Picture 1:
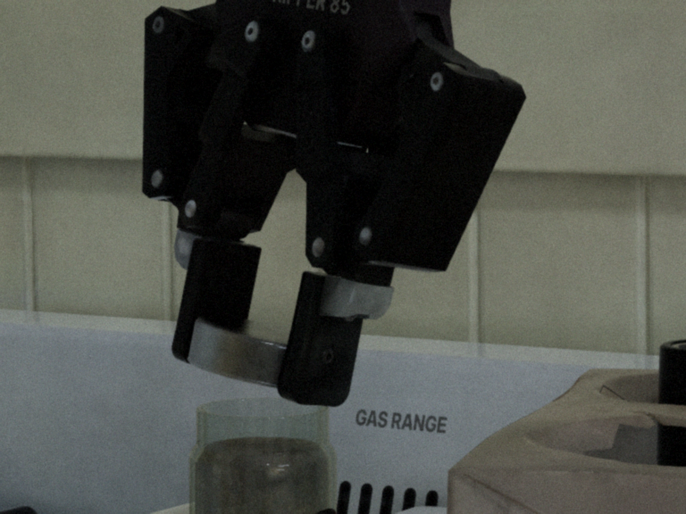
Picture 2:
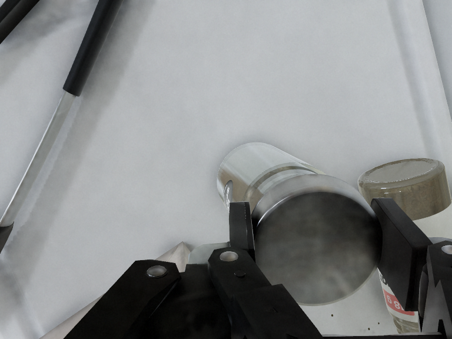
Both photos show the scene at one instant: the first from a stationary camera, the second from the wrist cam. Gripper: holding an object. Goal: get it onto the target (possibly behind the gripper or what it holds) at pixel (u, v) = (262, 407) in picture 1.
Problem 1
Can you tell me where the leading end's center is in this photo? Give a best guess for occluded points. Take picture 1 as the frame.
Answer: (262, 375)

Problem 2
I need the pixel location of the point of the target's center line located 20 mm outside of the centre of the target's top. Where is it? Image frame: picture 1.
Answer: (262, 339)

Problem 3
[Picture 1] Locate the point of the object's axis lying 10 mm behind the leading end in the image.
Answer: (268, 341)

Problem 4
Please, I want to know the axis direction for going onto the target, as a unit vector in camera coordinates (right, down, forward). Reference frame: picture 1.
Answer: [0.00, 1.00, 0.09]

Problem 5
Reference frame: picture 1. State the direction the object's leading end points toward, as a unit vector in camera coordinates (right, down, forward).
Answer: [-0.20, 0.98, 0.08]

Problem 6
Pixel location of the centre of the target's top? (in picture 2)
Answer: (301, 224)

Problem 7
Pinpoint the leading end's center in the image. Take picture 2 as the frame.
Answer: (310, 232)

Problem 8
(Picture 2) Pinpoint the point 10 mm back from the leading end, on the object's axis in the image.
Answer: (315, 246)

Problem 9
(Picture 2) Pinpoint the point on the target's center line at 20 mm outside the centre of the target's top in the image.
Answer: (318, 241)

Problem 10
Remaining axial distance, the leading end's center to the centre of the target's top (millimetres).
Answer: 9.4 mm

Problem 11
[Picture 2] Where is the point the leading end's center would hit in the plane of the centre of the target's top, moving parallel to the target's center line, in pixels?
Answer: (302, 225)

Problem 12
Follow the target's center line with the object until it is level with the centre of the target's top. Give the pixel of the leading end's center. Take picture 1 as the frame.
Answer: (262, 407)

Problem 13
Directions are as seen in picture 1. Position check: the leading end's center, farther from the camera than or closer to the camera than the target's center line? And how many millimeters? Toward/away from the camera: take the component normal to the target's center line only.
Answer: farther, 0.4 mm

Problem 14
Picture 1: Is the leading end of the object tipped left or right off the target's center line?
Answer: left

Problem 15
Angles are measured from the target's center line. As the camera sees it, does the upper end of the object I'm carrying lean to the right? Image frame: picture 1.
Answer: Yes

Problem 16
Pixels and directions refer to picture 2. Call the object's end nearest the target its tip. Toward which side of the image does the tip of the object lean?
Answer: Right

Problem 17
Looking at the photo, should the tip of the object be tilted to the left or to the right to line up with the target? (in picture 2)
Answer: To the left.
